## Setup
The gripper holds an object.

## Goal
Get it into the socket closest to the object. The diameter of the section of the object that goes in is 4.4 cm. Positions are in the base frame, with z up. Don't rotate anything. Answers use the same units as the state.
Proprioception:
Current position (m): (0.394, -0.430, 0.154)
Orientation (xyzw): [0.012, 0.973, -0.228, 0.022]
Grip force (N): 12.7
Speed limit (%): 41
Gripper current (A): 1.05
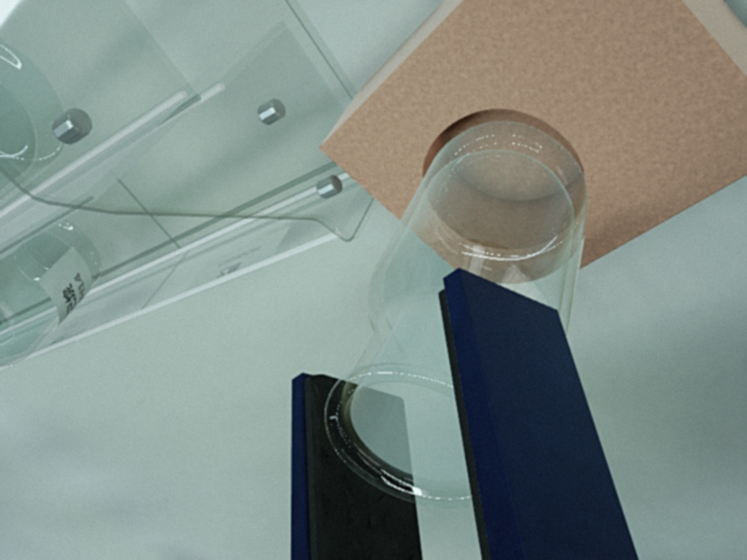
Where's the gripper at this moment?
(0.394, -0.430, 0.154)
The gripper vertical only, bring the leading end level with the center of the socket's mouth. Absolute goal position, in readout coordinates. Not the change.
(0.394, -0.430, 0.150)
